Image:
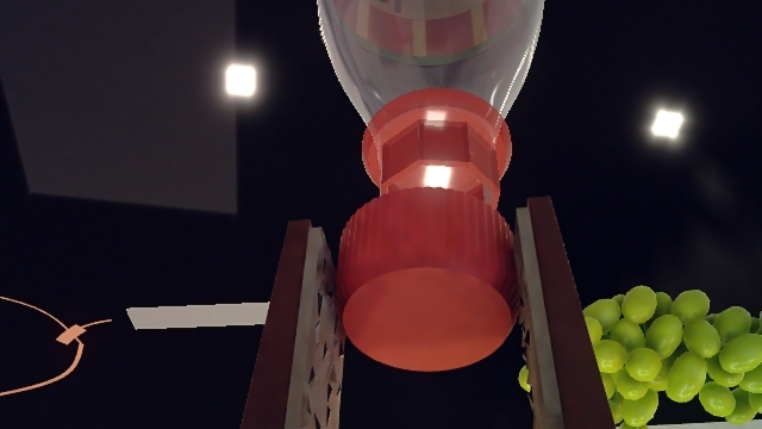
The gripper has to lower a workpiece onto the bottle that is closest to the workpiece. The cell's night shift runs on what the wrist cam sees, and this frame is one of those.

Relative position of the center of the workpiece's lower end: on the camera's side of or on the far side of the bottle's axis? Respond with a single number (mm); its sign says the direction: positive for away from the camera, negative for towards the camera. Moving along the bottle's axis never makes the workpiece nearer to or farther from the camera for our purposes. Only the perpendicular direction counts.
-7.8
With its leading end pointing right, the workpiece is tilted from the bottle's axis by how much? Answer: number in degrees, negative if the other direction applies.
1.1
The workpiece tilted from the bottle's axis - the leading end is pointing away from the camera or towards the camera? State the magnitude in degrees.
0.4° towards
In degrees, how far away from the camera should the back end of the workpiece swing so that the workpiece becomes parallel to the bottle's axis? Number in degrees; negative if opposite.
-0.4
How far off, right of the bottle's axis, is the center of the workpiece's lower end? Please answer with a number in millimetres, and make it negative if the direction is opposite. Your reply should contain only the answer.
-2.5
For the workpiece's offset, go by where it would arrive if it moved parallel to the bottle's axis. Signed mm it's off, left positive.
2.5 mm
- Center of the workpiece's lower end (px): (426, 249)
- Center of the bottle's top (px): (438, 205)
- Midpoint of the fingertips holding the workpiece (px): (424, 261)
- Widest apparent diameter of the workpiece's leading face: 174 px
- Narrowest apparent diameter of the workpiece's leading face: 118 px
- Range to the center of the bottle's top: 15.9 cm
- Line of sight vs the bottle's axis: 43.7°
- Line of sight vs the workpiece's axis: 47.3°
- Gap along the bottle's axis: 19.4 mm
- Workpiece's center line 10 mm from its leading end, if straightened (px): (427, 293)
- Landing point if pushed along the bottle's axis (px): (425, 176)
